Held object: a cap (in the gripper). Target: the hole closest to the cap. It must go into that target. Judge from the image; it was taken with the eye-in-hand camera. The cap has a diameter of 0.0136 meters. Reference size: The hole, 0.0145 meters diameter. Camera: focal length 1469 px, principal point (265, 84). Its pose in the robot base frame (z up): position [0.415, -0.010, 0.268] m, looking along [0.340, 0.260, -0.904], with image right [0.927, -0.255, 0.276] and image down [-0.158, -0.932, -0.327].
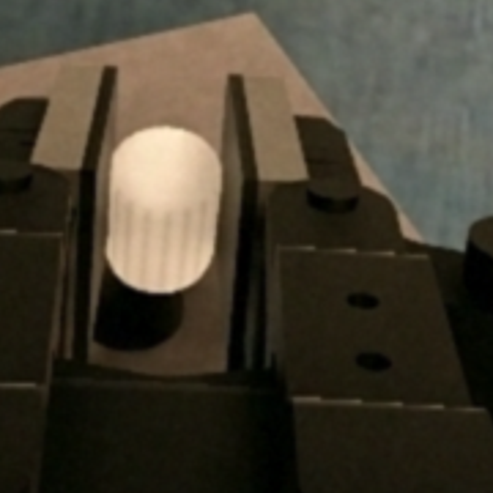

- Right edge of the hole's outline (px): (185, 310)
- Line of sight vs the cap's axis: 36 degrees
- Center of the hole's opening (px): (128, 306)
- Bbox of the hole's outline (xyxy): [71, 264, 184, 351]
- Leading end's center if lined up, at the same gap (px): (130, 276)

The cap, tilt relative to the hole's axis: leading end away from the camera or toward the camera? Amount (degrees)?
7 degrees away

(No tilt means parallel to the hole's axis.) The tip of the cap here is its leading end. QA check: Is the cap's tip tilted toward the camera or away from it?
The tip is tilted 7° away from the camera.

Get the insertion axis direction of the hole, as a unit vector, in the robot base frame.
[0.00, -0.51, -0.86]

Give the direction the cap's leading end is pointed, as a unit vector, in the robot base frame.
[0.05, -0.41, -0.91]

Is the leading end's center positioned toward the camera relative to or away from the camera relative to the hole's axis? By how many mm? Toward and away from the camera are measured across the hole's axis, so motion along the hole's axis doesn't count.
4.1 mm away
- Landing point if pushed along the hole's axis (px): (155, 284)

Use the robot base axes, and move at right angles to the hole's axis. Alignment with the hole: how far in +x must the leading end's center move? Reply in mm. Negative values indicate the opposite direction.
-4.6
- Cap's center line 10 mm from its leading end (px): (162, 206)
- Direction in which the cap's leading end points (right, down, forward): [-0.10, 0.67, 0.73]
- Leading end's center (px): (158, 254)
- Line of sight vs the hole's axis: 41 degrees
